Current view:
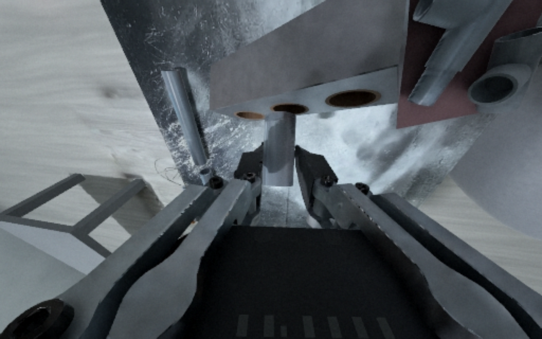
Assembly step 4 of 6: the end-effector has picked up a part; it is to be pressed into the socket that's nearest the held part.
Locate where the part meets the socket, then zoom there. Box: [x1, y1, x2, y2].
[200, 70, 360, 230]
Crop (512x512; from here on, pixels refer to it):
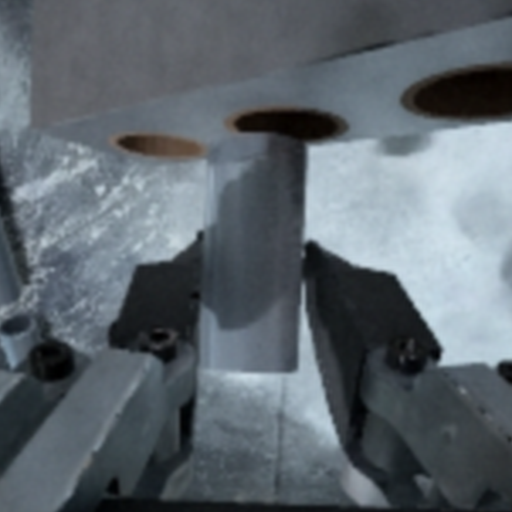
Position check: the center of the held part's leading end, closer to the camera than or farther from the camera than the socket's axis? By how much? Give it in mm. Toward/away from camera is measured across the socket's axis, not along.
Hard to tell from this view: probably between 17 mm closer and 4 mm closer. A closer look or another angle would help.
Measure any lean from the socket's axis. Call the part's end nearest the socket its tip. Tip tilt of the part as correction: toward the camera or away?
As correction, the tip should be tilted 4.9° toward the camera.
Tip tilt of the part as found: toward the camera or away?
As found, the tip is tilted 4.9° away from the camera.
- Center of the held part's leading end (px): (257, 150)
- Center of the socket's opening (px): (285, 127)
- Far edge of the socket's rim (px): (283, 141)
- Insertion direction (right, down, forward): [0.06, -0.99, -0.08]
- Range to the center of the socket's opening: 14.3 cm
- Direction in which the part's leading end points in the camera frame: [0.04, -1.00, 0.00]
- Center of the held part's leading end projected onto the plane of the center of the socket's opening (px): (259, 113)
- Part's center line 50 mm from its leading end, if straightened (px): (243, 352)
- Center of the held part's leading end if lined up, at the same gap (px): (283, 161)
